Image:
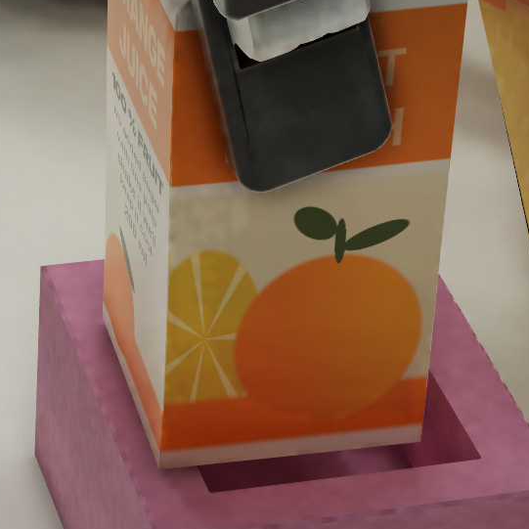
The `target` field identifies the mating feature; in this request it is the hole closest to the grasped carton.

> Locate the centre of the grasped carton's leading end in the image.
(258, 377)
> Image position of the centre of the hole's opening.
(304, 395)
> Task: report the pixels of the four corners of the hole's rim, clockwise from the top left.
(135, 335), (394, 305), (481, 458), (207, 494)
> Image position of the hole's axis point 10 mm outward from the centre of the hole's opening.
(309, 340)
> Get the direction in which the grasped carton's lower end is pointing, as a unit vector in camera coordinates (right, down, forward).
[-0.06, 0.82, 0.57]
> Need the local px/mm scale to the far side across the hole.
3.9
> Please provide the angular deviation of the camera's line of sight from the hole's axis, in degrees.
54°
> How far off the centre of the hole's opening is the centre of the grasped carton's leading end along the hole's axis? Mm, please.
1 mm
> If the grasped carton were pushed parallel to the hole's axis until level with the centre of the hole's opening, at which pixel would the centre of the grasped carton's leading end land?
(257, 383)
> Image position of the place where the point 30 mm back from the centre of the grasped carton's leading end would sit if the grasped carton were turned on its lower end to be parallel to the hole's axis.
(271, 207)
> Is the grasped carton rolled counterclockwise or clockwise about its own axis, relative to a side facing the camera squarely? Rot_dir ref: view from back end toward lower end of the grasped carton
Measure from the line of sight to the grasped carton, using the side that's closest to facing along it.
Counterclockwise
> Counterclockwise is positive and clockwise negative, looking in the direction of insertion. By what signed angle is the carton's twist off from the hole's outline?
-2°
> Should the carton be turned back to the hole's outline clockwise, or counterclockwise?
counterclockwise
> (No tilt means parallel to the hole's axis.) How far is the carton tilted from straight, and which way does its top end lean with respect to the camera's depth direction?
2 degrees, top end toward the camera
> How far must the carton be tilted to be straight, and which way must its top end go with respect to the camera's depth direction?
2 degrees, top end away from the camera
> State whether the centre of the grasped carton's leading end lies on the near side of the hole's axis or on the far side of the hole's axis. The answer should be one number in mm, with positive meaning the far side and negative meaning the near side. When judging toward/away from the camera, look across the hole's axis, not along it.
+2
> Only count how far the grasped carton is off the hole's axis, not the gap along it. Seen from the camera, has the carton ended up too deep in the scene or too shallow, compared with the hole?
Too deep
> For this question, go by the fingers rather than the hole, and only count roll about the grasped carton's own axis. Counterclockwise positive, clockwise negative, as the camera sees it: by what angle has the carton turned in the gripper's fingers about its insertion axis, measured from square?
-6°
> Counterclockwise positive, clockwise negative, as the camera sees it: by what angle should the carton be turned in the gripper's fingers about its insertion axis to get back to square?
6°
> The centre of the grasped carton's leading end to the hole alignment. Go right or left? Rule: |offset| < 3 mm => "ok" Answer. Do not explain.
Right
